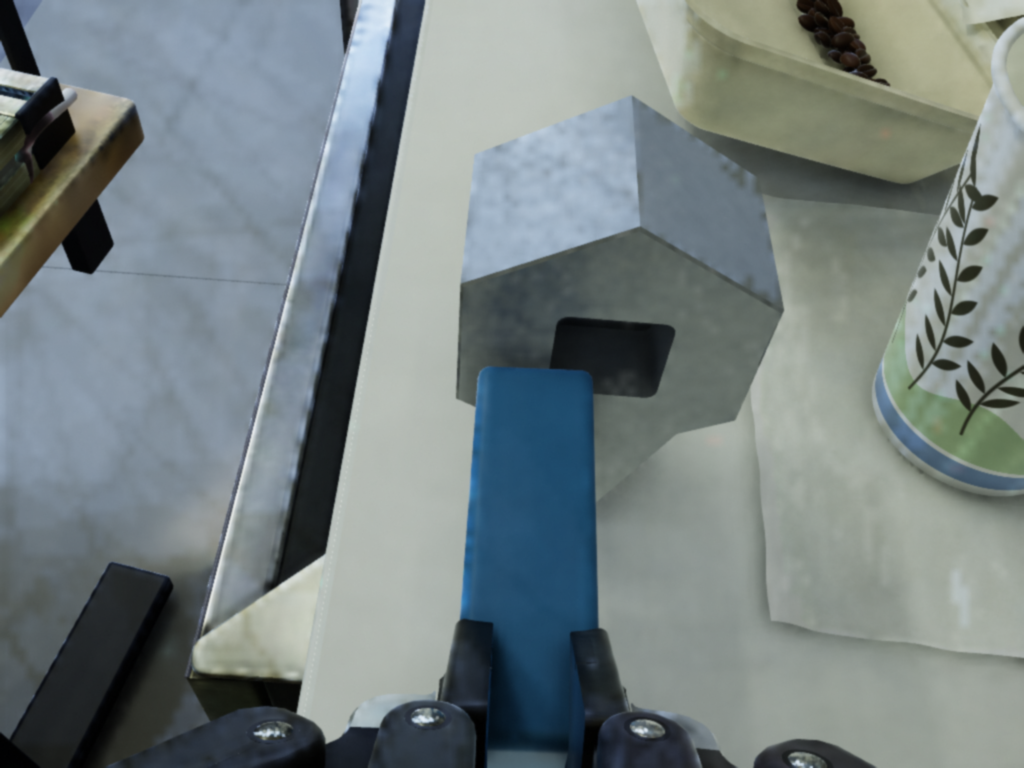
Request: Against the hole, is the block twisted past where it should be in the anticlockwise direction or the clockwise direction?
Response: anticlockwise
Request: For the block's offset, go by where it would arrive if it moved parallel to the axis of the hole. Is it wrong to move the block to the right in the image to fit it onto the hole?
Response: No
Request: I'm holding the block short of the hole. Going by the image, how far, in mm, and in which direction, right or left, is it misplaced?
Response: 16 mm, left
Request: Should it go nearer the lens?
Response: Yes
